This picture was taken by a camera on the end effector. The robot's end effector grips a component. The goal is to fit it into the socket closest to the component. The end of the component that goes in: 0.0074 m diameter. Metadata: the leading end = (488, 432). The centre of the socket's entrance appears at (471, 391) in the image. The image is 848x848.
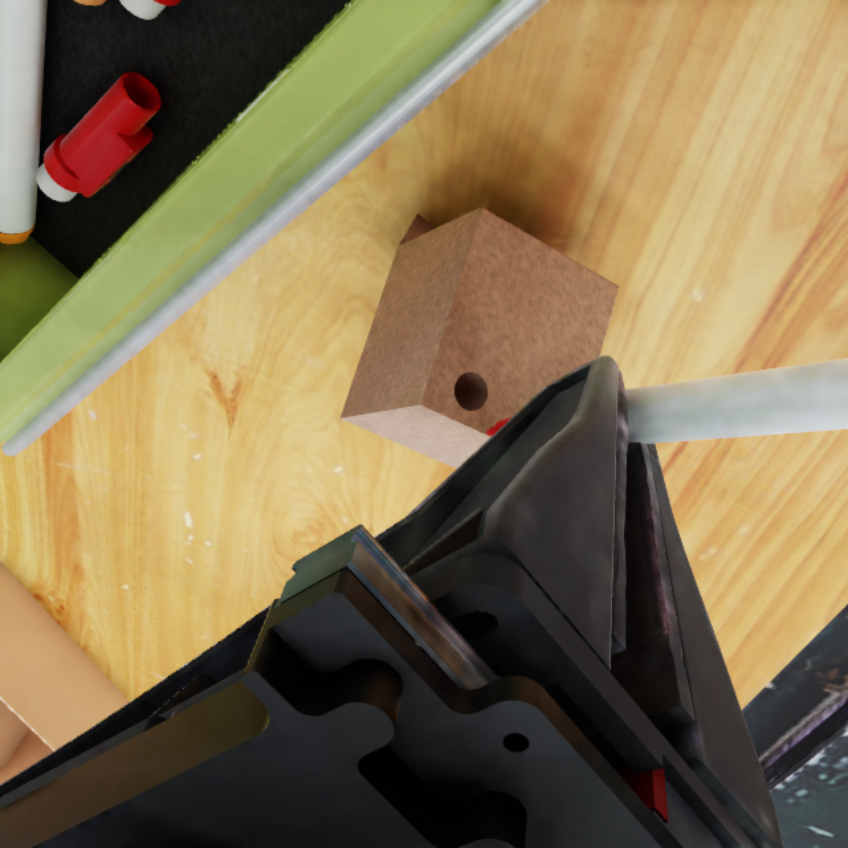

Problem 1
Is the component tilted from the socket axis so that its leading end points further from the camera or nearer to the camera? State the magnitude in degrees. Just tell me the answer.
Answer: Nearer, 4°

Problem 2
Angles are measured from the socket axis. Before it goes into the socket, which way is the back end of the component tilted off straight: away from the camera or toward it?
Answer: The back end is tilted 4° away from the camera.

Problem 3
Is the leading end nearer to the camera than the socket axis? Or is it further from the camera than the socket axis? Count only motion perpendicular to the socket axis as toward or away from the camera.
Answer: Further
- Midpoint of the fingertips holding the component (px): (557, 435)
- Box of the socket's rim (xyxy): [454, 372, 487, 411]
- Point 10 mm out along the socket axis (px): (497, 387)
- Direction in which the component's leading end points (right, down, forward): [-0.54, 0.07, 0.84]
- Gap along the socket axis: 1.9 mm
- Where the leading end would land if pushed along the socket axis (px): (483, 432)
